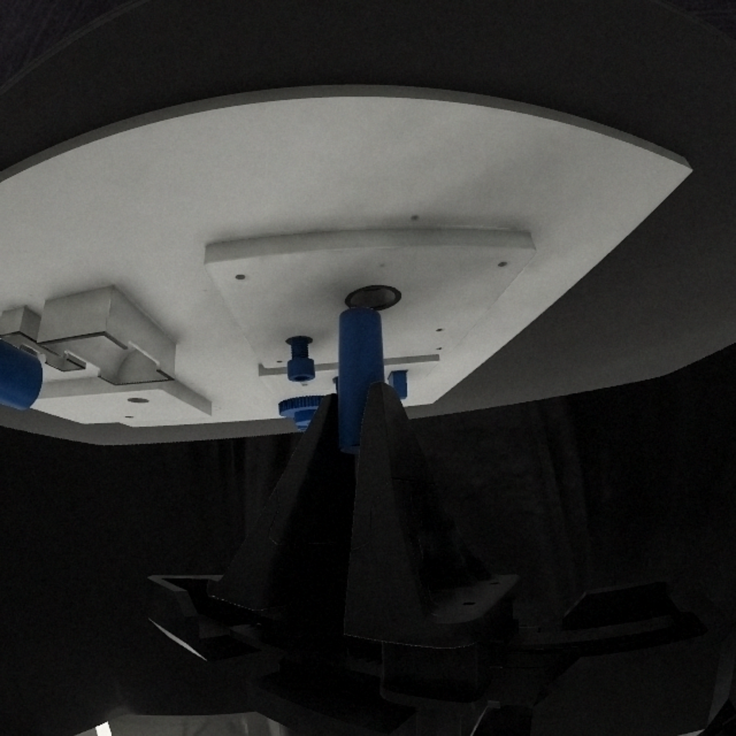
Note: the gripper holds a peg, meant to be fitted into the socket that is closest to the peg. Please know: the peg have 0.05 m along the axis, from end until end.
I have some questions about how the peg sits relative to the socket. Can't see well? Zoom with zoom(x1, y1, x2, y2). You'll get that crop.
zoom(200, 210, 420, 430)
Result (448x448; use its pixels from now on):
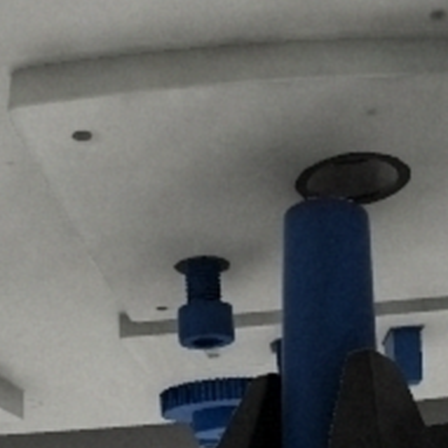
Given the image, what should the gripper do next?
Swing the peg's tail end 5° to the right and 8° away from the viewer, pivoting on its leading end. Shift the peg 5.8 mm to the right. Then guide it straight in.
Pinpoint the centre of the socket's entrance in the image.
(352, 181)
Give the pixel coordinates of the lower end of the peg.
(326, 218)
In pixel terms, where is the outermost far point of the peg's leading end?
(329, 239)
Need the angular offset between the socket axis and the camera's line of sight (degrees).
63°
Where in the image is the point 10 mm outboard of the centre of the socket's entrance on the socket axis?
(359, 229)
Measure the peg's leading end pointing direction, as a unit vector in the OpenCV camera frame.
[-0.02, -0.92, 0.40]
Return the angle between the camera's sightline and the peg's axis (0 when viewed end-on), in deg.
58°
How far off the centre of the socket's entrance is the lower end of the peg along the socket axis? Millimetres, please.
7.1 mm
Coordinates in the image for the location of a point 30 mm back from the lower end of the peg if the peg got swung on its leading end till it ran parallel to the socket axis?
(344, 377)
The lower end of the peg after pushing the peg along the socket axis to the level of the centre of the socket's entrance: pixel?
(322, 184)
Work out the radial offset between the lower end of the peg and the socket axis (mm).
5.8 mm
